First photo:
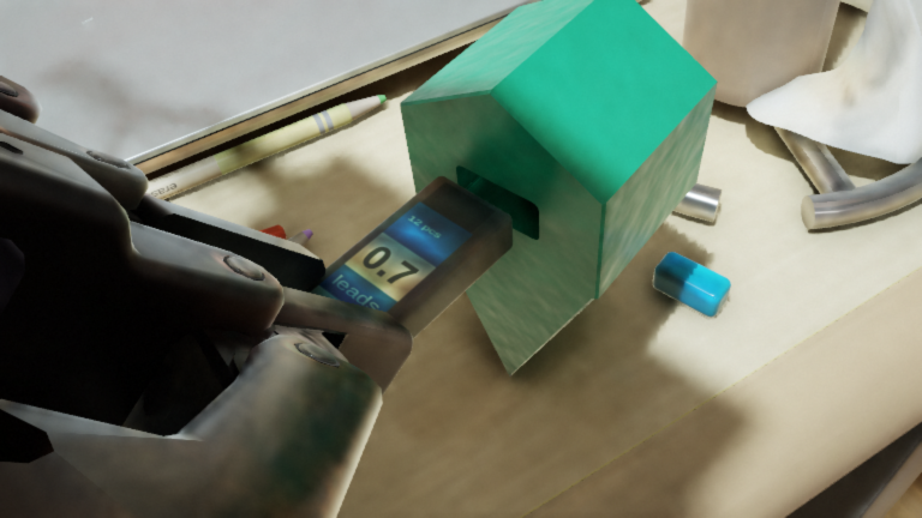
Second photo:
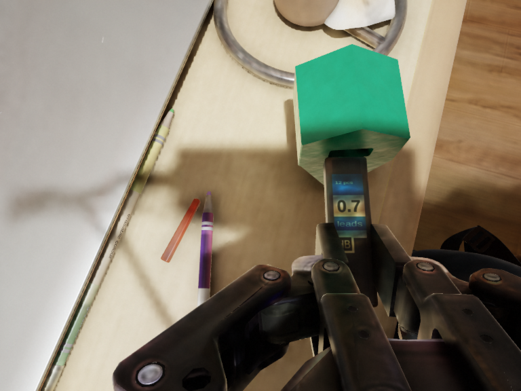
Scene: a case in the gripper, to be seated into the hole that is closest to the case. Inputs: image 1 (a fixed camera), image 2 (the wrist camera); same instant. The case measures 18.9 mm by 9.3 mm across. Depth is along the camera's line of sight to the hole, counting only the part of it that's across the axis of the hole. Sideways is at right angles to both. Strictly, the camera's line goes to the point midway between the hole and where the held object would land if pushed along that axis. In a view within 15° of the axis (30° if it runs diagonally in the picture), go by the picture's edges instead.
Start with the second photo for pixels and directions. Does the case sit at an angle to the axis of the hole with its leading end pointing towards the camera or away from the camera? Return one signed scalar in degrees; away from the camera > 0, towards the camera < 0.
1
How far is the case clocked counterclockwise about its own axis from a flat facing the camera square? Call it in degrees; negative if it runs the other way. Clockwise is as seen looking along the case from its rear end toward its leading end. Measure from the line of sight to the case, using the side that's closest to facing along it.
-11
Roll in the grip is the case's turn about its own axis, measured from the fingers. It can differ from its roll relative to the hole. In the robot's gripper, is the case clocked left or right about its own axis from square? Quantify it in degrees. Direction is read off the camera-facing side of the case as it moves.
0°
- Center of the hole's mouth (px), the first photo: [497, 202]
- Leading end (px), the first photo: [478, 208]
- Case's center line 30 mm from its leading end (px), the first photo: [366, 306]
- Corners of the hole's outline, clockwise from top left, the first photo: [455, 163], [538, 205], [539, 242], [459, 199]
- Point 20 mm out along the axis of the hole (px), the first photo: [429, 268]
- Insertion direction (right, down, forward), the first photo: [0.63, -0.63, 0.45]
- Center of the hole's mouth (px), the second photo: [350, 153]
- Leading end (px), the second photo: [344, 159]
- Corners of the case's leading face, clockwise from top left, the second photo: [325, 156], [367, 155], [362, 163], [322, 163]
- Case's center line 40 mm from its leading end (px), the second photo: [349, 246]
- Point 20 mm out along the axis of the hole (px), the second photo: [354, 195]
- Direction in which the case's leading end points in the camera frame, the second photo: [0.00, -0.96, 0.27]
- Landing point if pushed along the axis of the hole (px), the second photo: [343, 154]
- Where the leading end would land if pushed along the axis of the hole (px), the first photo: [486, 200]
